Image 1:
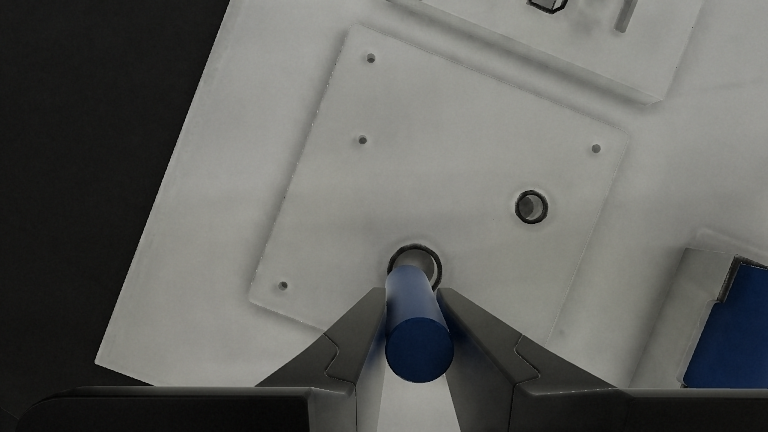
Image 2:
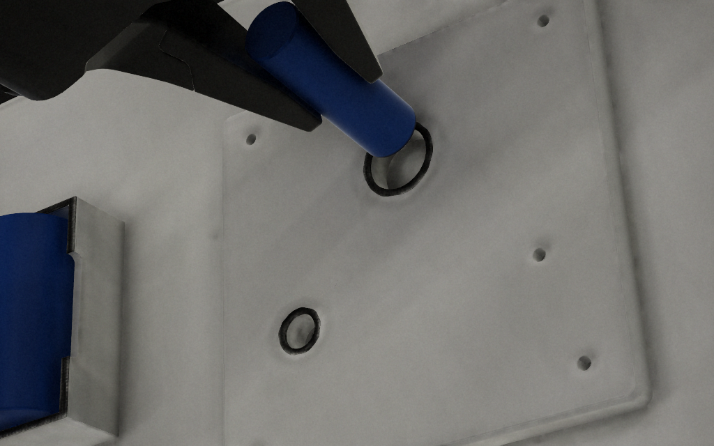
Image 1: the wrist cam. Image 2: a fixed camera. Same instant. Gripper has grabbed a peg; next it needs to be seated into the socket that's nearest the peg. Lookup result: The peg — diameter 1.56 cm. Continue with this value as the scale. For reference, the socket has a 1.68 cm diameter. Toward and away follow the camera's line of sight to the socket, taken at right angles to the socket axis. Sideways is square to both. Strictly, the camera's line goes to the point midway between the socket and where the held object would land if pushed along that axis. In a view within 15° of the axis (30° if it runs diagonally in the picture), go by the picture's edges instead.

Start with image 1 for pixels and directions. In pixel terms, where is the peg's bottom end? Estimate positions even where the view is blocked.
(407, 285)
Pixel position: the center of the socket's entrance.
(415, 271)
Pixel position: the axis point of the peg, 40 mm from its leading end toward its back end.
(416, 334)
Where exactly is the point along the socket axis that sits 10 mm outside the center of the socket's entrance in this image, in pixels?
(418, 277)
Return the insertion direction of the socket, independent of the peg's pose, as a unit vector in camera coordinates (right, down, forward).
[-0.02, -0.03, 1.00]
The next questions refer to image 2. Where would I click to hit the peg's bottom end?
(391, 130)
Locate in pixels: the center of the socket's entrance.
(397, 157)
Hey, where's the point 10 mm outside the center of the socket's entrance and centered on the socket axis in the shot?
(375, 142)
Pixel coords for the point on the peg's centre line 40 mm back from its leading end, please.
(294, 49)
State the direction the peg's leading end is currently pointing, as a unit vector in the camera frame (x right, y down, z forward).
[0.57, 0.43, 0.70]
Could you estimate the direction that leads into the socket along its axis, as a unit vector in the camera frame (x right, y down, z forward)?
[0.57, 0.36, 0.74]
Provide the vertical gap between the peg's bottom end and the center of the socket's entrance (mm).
4.9 mm
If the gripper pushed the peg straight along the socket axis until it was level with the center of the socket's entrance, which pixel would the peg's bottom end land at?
(401, 138)
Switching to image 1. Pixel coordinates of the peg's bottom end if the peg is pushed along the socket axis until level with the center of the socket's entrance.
(405, 282)
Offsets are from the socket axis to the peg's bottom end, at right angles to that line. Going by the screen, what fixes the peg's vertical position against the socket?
Bring it higher
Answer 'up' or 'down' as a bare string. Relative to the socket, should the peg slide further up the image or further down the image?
up
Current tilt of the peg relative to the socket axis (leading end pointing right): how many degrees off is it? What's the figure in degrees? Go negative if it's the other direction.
1
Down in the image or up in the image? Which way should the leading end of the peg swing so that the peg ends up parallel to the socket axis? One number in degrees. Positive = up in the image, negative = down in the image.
-4
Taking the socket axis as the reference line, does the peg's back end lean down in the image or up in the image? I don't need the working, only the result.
down
